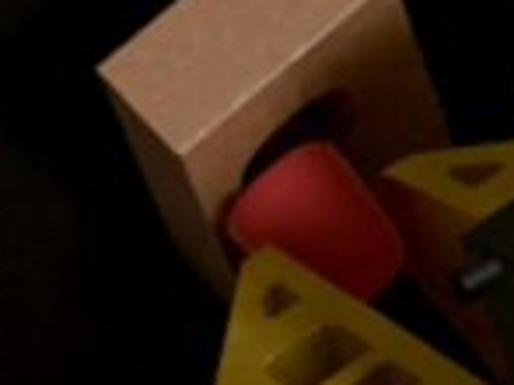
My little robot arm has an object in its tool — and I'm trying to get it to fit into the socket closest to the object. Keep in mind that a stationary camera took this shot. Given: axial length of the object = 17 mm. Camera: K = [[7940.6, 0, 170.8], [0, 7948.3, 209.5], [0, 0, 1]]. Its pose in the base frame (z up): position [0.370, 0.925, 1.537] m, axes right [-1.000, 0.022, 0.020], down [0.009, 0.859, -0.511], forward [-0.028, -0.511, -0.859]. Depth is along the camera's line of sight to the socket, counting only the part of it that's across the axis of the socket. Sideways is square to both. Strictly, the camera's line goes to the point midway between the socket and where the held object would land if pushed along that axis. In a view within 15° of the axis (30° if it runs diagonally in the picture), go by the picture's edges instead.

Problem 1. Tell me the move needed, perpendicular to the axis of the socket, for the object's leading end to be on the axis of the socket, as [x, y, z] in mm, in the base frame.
[-5.0, -3.8, -1.9]
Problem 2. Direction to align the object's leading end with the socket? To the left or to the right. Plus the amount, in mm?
5.1 mm right
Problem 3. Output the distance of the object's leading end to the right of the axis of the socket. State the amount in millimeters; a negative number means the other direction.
-5.1
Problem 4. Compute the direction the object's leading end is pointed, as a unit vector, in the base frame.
[0.60, -0.80, 0.06]
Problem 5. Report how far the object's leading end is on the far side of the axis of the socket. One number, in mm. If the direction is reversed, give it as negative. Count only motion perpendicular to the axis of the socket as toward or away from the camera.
-4.1
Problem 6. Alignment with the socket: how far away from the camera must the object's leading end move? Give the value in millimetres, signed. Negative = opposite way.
+4.1
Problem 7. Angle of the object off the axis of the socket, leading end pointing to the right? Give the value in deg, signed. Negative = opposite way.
+2
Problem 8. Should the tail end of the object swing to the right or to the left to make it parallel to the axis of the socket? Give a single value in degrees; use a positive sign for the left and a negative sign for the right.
-2
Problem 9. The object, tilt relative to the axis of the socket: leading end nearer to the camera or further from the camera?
nearer
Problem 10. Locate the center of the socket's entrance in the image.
(300, 147)
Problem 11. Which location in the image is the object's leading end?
(278, 186)
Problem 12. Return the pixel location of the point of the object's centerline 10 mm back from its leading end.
(330, 246)
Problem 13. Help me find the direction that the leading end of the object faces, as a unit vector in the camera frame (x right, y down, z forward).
[-0.62, -0.71, 0.34]
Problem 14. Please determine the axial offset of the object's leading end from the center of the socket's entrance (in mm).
3.4
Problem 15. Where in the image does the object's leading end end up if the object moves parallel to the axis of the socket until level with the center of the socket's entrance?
(260, 166)
